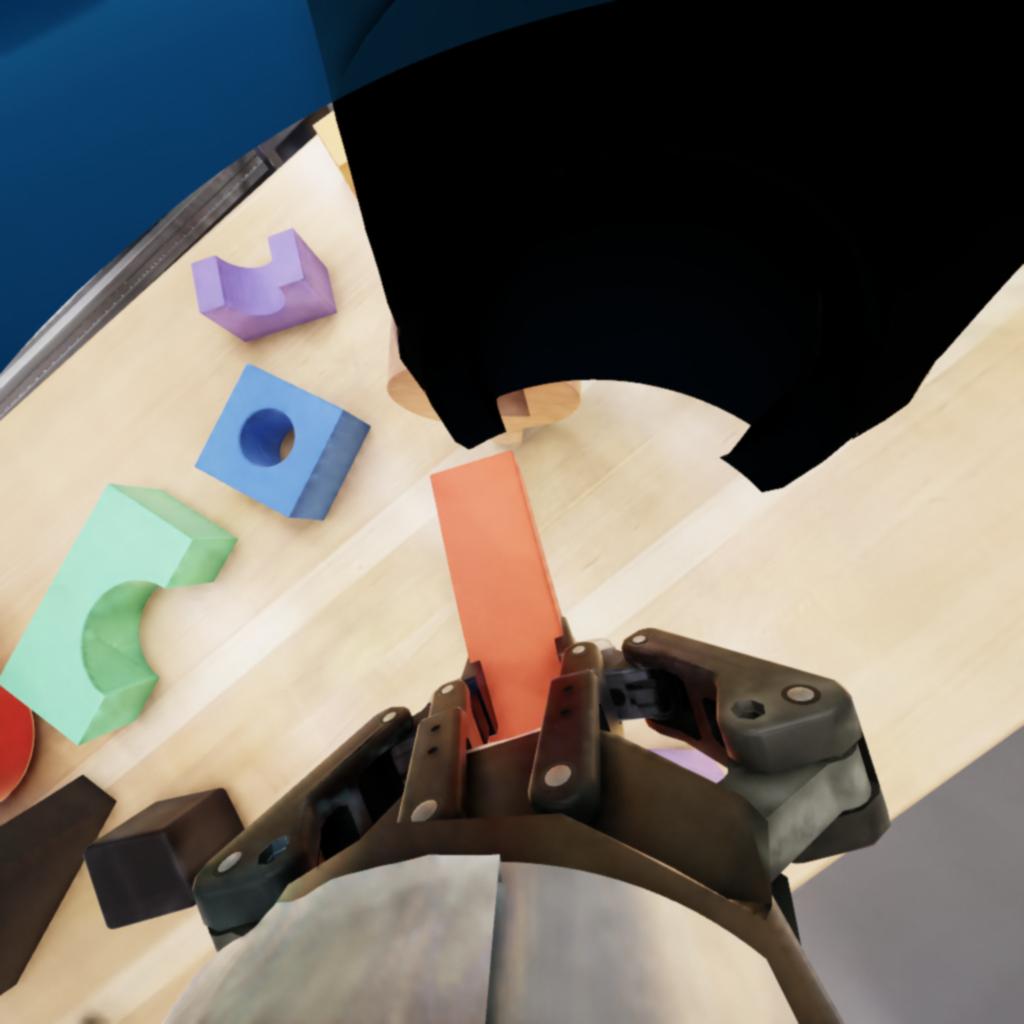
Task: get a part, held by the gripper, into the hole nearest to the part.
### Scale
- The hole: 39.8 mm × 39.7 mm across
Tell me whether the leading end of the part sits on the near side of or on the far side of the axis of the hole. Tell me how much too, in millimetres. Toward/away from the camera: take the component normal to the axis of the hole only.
Near side, 0.4 mm

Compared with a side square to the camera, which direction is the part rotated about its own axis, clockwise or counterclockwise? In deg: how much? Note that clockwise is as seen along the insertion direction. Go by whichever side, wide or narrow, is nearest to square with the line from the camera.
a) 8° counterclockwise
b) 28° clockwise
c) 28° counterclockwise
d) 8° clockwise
a

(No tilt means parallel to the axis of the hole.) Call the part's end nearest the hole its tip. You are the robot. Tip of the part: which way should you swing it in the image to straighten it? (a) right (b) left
a

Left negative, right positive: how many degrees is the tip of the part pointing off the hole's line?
-16°

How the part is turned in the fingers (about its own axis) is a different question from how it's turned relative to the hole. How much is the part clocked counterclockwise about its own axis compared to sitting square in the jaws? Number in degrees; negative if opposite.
0

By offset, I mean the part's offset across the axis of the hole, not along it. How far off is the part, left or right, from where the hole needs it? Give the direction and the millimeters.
0.7 mm left

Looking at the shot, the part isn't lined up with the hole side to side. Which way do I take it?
Right

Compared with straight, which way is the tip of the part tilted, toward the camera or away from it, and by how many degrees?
Away from the camera, 14°

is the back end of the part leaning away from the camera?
no
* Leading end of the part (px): (480, 475)
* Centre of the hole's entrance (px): (485, 403)
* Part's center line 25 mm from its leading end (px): (493, 526)
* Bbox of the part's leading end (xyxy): [428, 448, 523, 497]
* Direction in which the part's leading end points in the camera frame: [-0.25, -0.93, 0.26]
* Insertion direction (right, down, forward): [0.04, -1.00, 0.06]
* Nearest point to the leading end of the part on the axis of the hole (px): (481, 475)
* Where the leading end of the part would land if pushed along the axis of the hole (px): (483, 403)
